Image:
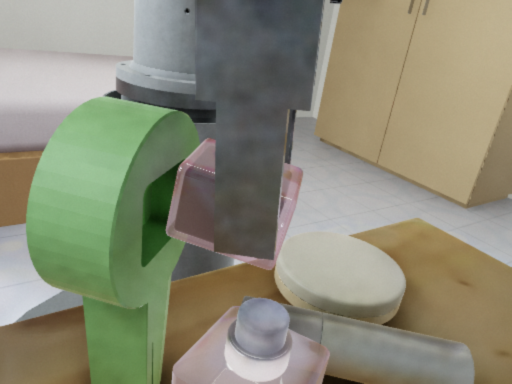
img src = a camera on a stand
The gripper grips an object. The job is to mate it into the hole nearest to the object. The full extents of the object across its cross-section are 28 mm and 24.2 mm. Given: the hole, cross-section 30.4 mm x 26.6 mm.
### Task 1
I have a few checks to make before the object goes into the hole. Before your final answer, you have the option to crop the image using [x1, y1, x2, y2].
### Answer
[100, 70, 370, 340]
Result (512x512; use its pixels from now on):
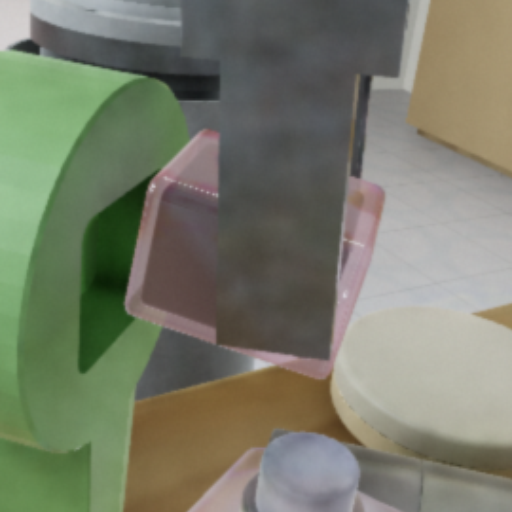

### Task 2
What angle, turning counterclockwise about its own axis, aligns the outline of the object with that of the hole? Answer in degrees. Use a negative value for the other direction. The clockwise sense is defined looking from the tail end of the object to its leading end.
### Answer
-2

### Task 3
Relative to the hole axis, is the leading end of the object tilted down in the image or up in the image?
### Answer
up

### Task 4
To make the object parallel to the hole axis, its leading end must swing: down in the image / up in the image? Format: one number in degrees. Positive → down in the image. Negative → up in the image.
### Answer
5

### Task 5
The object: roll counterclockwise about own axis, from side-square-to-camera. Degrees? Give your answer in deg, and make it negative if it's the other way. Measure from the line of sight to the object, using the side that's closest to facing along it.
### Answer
28

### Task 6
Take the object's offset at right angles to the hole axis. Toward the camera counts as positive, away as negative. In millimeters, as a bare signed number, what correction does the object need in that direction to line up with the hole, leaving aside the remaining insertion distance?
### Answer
-1.6

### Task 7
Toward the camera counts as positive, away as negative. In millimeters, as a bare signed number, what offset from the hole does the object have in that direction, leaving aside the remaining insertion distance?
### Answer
1.6

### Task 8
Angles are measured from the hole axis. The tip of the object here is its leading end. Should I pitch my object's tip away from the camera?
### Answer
Yes.

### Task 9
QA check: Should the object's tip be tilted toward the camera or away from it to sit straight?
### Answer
The tip should be tilted 7° away from the camera.

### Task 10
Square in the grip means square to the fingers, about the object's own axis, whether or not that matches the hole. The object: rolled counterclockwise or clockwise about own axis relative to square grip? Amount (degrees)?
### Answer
counterclockwise, 3°
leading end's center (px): (164, 215)
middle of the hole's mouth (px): (124, 265)
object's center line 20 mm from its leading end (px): (280, 254)
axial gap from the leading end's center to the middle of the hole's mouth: 5.1 mm
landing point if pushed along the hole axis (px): (135, 208)
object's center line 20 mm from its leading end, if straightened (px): (282, 242)
